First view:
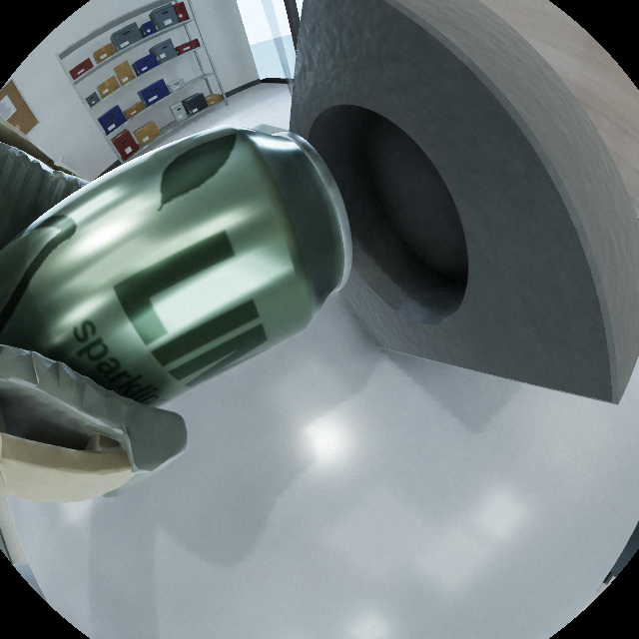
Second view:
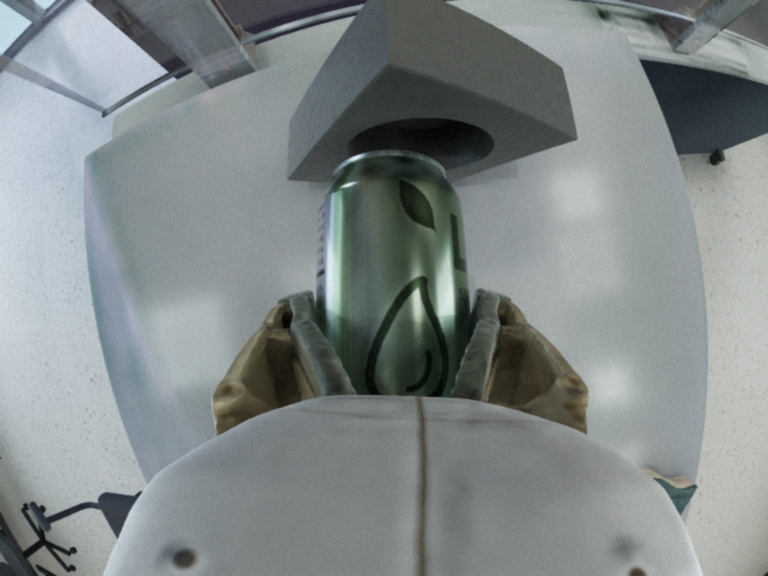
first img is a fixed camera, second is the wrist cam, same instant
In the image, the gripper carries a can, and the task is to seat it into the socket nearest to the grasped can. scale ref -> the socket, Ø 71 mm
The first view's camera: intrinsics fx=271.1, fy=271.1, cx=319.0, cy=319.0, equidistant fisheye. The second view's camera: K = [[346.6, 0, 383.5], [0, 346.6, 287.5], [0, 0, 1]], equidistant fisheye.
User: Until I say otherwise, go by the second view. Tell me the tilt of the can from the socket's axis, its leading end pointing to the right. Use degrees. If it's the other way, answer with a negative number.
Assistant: -1
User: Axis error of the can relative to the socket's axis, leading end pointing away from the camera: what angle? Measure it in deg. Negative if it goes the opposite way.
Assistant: 11
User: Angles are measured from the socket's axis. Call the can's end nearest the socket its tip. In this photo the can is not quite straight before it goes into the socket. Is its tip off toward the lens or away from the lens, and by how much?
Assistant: Away from the lens, 11°
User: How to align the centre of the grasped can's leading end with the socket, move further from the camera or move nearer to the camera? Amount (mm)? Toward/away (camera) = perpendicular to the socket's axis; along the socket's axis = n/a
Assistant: 2 mm further
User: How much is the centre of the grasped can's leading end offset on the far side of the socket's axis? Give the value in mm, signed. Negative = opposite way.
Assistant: -2
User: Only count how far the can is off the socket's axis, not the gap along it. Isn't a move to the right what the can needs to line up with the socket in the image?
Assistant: Yes
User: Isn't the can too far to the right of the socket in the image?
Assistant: No
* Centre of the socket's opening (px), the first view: (370, 222)
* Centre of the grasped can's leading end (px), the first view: (301, 214)
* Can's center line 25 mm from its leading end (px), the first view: (226, 244)
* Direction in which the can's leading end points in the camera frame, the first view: [0.85, -0.44, 0.29]
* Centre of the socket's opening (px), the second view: (420, 150)
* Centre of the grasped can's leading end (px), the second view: (389, 178)
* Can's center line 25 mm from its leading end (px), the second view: (390, 227)
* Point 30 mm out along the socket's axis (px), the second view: (423, 209)
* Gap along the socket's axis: 15 mm
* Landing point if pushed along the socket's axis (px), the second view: (388, 150)
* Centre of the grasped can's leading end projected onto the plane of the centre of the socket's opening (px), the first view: (340, 195)
